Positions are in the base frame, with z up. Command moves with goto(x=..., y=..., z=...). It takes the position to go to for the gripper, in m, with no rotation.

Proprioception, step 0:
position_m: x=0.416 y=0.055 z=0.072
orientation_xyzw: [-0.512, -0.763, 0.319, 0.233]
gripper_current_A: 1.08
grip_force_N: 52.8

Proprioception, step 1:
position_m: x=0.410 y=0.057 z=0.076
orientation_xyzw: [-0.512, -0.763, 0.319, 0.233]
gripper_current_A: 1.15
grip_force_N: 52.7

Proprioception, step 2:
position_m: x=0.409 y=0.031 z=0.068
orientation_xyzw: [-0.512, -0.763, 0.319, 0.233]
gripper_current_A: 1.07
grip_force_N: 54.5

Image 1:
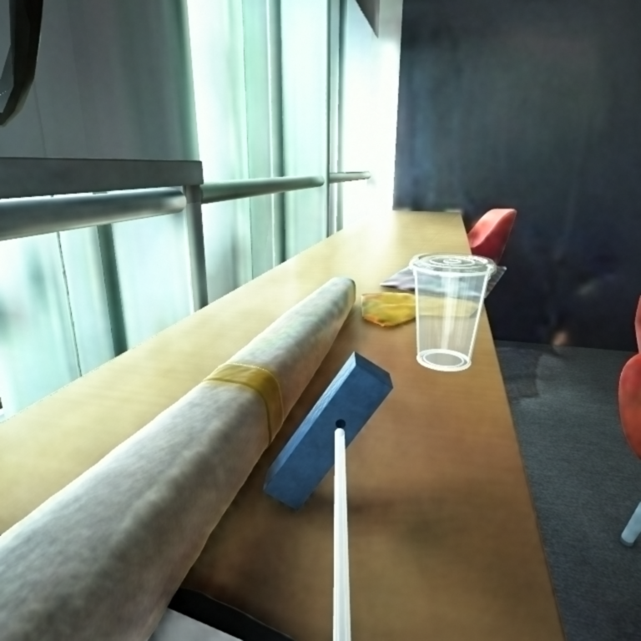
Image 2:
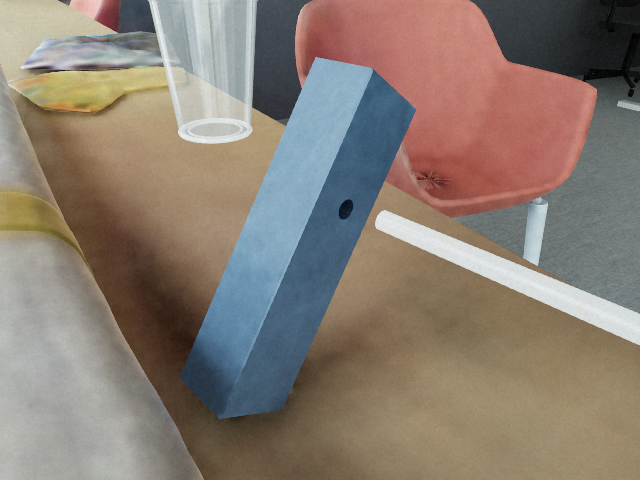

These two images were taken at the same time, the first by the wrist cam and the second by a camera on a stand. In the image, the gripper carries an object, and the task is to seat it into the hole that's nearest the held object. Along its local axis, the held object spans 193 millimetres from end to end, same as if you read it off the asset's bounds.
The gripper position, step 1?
x=0.410 y=0.057 z=0.076

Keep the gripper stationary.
goto(x=0.409, y=0.031, z=0.068)
